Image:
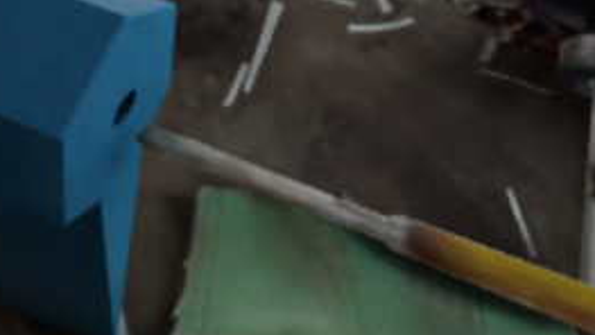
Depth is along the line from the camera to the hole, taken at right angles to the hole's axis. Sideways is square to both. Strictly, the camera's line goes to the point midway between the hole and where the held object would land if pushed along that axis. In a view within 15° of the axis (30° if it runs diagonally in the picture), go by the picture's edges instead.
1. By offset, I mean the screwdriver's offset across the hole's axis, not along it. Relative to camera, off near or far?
Far

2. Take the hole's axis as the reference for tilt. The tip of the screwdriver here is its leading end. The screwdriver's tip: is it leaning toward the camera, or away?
away

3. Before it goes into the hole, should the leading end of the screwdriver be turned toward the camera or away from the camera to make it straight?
toward

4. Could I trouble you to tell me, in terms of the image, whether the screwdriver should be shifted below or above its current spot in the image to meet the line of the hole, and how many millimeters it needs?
Above, 2.8 mm

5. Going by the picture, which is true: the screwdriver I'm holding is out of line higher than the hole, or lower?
lower

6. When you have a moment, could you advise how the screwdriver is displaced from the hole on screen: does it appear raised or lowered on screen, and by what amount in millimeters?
Lowered, 2.8 mm
